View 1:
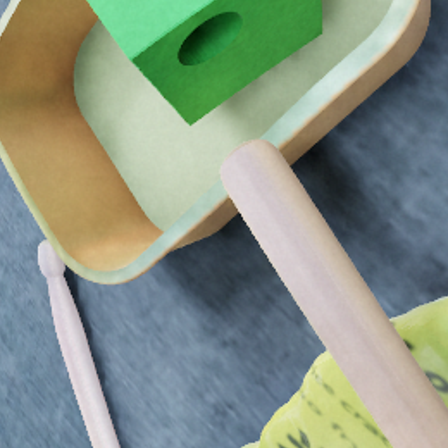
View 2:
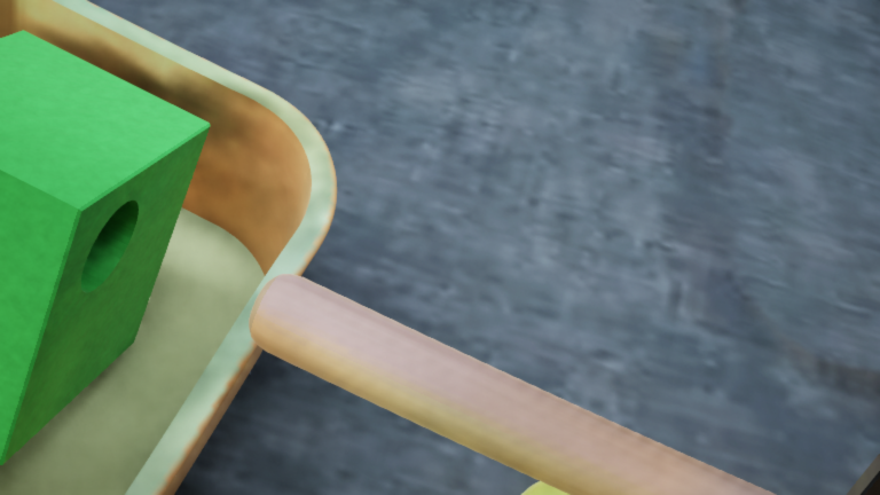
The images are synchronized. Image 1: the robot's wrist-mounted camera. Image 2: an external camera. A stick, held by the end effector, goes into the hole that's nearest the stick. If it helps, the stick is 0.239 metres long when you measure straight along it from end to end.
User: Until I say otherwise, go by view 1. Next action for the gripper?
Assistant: Swing the stick's tail end 4° to the far side, pivoting on its leading end. Shift the stick 11.2 mm right and 11.9 mm to the far side. Then push it straight in.
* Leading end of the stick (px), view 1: (240, 152)
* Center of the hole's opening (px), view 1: (210, 39)
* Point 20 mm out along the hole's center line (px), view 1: (253, 92)
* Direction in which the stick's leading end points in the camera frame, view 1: [-0.54, -0.82, 0.17]
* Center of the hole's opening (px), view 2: (110, 246)
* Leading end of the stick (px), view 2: (260, 302)
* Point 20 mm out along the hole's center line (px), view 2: (199, 291)
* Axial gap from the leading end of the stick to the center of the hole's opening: 34.4 mm
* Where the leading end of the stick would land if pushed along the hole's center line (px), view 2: (96, 219)
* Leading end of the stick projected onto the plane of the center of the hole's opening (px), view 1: (163, 48)
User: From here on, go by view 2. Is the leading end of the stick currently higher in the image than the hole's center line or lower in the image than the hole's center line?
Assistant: Higher
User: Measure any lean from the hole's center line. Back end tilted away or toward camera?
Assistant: toward
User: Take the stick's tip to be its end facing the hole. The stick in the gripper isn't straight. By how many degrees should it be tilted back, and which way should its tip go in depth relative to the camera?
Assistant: 3°, tip toward the camera
